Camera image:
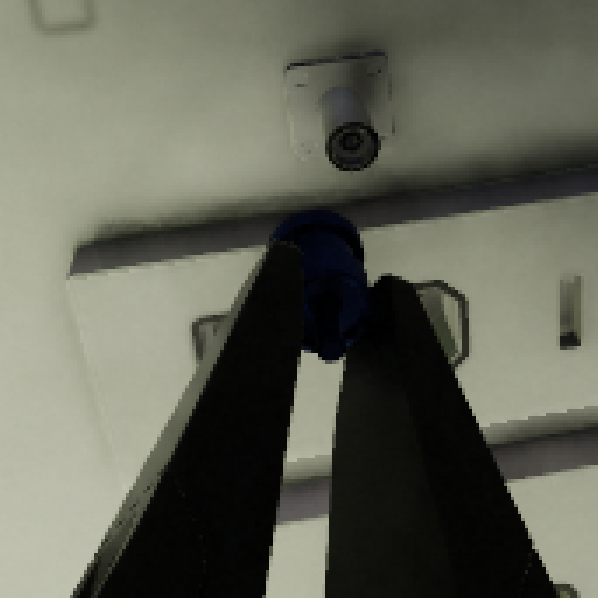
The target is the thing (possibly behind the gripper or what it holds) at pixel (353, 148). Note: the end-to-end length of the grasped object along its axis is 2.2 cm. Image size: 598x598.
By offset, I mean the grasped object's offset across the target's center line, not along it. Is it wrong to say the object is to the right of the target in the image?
Yes
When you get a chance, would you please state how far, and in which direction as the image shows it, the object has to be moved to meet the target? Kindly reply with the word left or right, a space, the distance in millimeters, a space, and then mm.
right 9.2 mm
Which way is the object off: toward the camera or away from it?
Away from the camera, 11.5 mm.
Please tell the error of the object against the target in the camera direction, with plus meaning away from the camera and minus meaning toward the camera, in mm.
+11.5 mm
